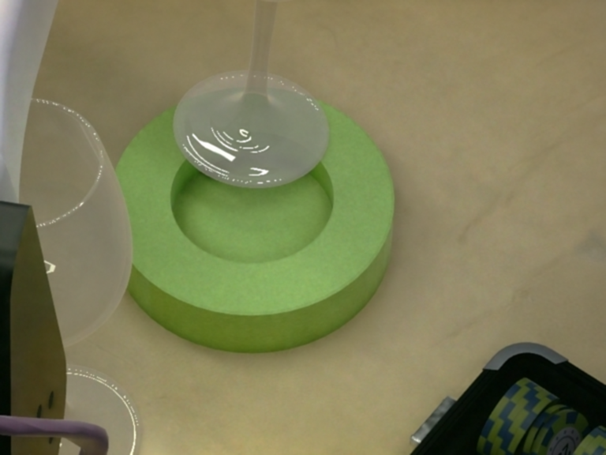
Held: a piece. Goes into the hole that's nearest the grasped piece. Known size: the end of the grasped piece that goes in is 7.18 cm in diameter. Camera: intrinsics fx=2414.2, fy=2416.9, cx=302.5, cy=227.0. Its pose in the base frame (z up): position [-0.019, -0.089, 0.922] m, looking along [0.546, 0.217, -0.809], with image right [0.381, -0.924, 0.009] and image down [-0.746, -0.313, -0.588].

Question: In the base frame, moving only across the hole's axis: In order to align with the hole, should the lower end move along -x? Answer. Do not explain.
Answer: Yes
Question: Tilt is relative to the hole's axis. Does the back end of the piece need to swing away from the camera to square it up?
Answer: No
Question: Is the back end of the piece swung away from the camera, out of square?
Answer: Yes
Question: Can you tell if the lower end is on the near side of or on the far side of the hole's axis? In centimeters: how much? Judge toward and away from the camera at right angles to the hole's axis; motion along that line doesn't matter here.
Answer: 3.34 cm to the far side
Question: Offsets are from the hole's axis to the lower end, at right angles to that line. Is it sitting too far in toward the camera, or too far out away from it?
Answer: Too far out away from it
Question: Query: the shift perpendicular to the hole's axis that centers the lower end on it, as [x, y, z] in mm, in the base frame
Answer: [-30.6, -13.5, 0.0]
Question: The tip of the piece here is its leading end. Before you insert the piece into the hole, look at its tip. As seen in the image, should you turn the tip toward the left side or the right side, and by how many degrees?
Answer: The right side, 5 degrees
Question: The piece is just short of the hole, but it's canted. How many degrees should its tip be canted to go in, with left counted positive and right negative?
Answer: -5°
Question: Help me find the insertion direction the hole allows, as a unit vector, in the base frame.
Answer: [0.00, 0.00, -1.00]
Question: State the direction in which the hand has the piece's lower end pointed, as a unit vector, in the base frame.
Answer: [-0.11, 0.05, -0.99]
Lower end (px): [251, 131]
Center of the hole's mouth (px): [252, 196]
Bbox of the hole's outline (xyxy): [170, 132, 333, 263]
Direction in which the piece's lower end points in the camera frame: [-0.10, 0.65, 0.75]
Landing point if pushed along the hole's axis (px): [251, 138]
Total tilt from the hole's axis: 7 degrees
